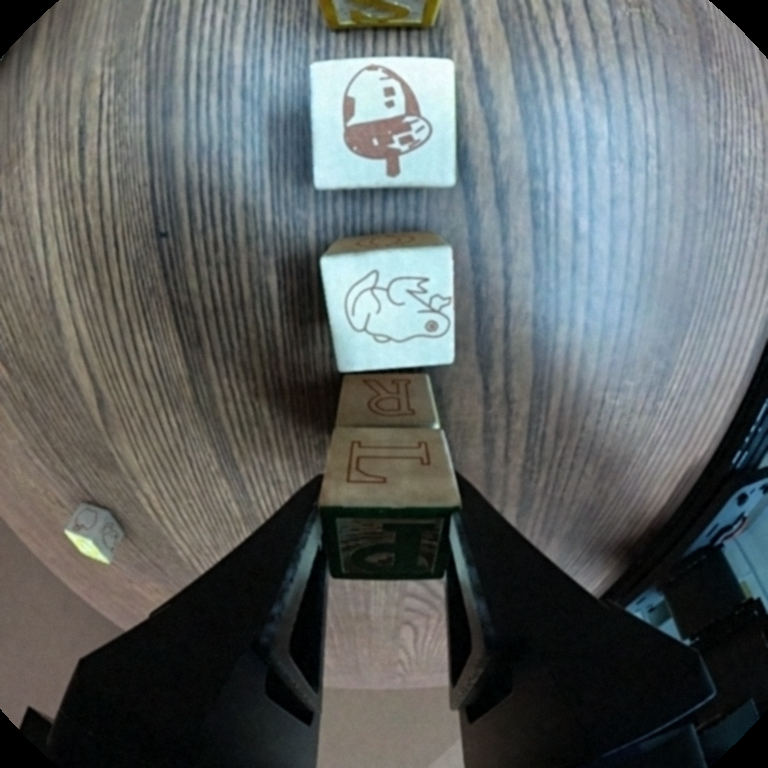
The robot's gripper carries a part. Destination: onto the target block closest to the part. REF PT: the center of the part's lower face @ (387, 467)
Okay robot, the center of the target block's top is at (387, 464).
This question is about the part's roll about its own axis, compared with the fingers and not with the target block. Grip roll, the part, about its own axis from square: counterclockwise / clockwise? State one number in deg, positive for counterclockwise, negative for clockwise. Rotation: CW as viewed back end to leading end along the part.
-1.7

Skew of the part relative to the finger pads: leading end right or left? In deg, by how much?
0.0°

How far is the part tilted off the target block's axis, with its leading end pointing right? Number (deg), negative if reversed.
0.0

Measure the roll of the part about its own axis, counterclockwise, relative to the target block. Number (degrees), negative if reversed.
-1.1
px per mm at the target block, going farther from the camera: 2.3
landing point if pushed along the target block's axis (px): (387, 460)
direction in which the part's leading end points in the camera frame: [0.00, -0.45, 0.89]
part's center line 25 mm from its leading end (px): (388, 534)
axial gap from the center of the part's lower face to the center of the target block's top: 3.2 mm

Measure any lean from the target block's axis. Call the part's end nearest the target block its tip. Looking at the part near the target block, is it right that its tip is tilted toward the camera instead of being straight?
No

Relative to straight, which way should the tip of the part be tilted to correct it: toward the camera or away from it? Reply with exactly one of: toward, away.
toward
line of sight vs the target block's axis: 45.2°

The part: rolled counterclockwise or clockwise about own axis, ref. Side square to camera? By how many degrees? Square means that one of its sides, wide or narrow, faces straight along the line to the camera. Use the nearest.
clockwise, 1.7°

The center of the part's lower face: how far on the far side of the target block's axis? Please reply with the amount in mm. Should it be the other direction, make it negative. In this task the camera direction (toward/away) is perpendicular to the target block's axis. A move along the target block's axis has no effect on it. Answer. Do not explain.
-1.8

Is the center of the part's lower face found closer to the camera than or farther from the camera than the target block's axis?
closer
